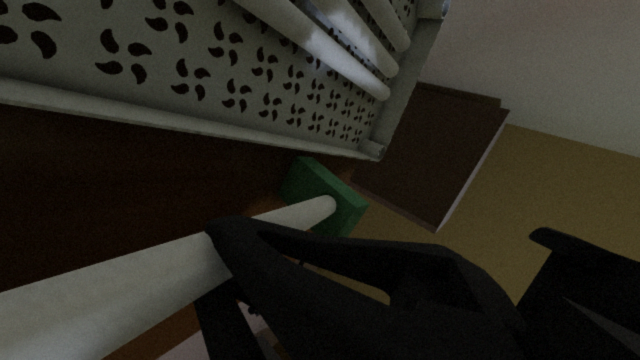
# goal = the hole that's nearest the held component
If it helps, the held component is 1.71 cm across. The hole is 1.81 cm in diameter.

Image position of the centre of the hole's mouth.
(326, 203)
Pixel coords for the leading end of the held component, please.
(326, 205)
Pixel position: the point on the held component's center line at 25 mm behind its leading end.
(316, 209)
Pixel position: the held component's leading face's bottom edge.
(328, 215)
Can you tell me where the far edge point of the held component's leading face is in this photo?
(316, 207)
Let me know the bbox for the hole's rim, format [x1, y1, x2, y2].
[318, 192, 335, 213]
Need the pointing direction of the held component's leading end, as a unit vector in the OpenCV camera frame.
[0.32, -0.03, 0.95]
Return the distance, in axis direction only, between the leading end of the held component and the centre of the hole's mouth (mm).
5.3
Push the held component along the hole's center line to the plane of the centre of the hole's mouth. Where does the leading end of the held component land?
(329, 204)
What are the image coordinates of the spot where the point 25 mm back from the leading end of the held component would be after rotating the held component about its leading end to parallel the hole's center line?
(307, 208)
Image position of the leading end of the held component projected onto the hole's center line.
(323, 203)
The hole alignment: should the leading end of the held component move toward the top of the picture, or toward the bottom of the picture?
up
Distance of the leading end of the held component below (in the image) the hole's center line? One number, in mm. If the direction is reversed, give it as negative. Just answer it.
1.9
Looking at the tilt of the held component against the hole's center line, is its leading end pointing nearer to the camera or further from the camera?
further
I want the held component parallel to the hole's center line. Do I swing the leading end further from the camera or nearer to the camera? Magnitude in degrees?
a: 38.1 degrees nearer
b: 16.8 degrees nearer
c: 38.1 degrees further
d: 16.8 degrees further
b
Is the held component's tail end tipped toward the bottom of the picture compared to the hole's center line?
yes
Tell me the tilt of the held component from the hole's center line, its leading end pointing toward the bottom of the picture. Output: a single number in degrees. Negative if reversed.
-4.3
